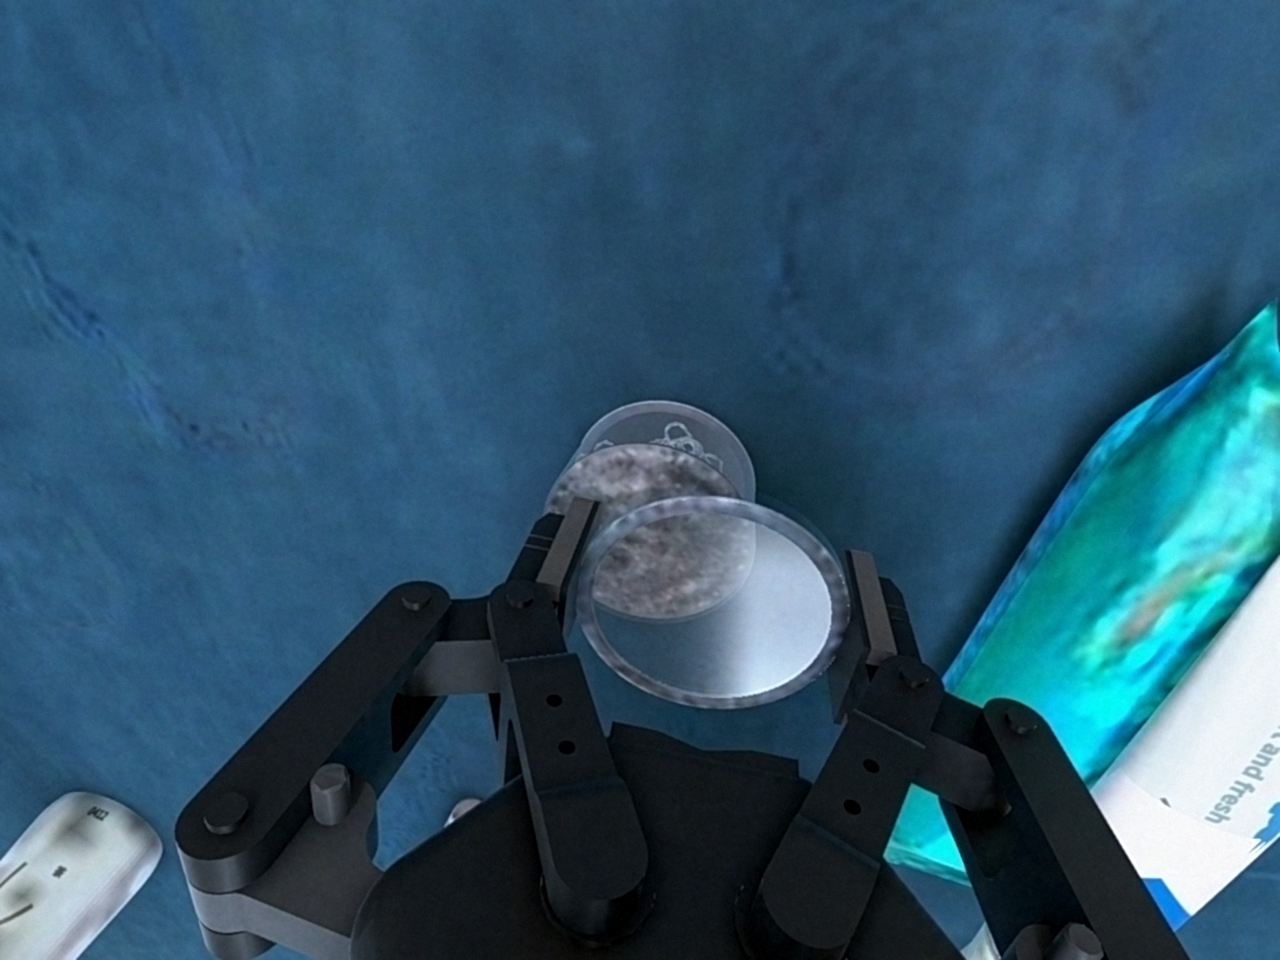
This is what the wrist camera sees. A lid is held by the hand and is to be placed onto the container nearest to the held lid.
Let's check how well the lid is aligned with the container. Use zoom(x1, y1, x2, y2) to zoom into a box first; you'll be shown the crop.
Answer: zoom(390, 210, 1080, 900)
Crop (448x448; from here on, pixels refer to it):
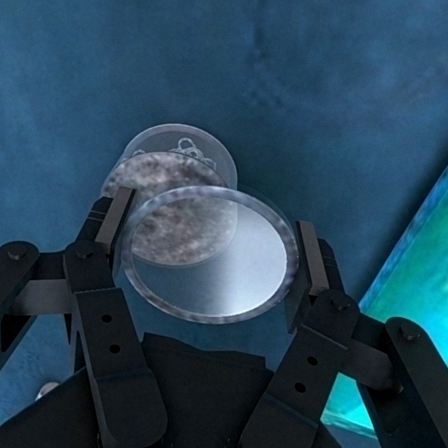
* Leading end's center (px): (207, 250)
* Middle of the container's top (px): (167, 212)
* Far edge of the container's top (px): (157, 264)
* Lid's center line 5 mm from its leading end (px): (206, 259)
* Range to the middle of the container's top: 20.2 cm
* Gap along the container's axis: 30.2 mm
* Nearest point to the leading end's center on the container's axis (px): (153, 258)
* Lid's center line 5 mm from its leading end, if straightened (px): (206, 259)

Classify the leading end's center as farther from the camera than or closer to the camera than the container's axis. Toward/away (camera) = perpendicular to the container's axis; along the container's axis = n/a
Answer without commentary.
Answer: Closer

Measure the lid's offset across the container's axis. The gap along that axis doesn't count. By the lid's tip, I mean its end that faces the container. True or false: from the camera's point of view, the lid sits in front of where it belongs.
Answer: True

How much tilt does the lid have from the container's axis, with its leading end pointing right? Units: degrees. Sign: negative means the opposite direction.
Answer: -1

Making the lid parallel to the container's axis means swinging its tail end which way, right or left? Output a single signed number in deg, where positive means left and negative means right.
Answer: 1

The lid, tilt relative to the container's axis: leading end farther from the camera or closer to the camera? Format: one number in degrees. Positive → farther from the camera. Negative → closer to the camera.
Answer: -1

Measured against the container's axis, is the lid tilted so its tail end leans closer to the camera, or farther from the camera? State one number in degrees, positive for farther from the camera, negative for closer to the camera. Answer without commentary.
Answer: 1
